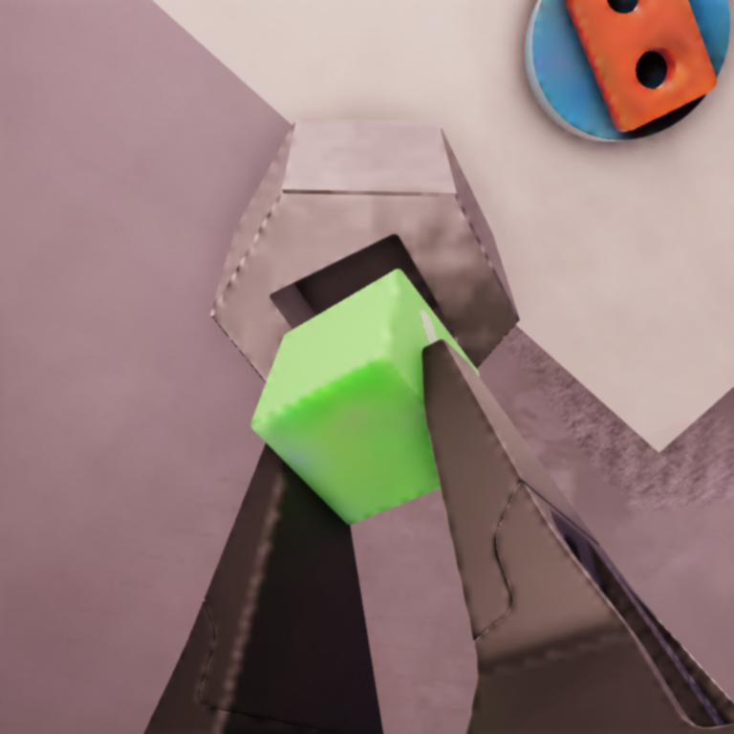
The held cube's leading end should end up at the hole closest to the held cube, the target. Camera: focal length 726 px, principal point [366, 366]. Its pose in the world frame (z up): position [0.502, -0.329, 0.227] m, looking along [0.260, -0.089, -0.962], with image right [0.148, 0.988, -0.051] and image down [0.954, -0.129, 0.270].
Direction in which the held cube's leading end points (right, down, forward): [0.12, -0.58, 0.80]

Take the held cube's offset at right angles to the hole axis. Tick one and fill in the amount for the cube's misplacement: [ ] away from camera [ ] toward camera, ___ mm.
Toward camera, 3 mm

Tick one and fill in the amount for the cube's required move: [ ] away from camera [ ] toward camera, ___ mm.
Away from camera, 3 mm
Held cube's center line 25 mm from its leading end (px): [365, 440]

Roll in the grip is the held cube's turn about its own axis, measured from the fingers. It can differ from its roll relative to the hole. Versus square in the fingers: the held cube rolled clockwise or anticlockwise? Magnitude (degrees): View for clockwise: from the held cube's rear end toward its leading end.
Anticlockwise, 1°

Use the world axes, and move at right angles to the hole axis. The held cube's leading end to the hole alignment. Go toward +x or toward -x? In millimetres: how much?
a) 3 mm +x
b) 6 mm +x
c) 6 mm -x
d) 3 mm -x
a
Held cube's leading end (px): [381, 353]
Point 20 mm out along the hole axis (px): [366, 377]

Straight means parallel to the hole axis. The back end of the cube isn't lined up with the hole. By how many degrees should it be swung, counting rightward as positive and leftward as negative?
+7°
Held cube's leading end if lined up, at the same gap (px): [366, 366]

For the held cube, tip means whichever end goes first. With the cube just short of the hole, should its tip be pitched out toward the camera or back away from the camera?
Out toward the camera

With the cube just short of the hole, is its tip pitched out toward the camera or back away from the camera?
Back away from the camera
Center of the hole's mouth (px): [365, 318]
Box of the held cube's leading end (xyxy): [282, 265, 480, 427]

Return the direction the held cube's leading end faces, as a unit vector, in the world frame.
[-0.33, 0.12, -0.94]
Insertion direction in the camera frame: [-0.01, -0.61, 0.79]

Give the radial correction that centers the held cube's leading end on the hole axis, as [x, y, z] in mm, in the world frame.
[2.6, -3.4, -1.0]
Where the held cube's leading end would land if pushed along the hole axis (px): [379, 305]
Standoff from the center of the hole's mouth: 17 mm

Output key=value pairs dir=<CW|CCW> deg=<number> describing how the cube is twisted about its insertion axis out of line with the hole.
dir=CCW deg=8

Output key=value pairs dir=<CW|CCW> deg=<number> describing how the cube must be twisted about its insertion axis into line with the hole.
dir=CW deg=8
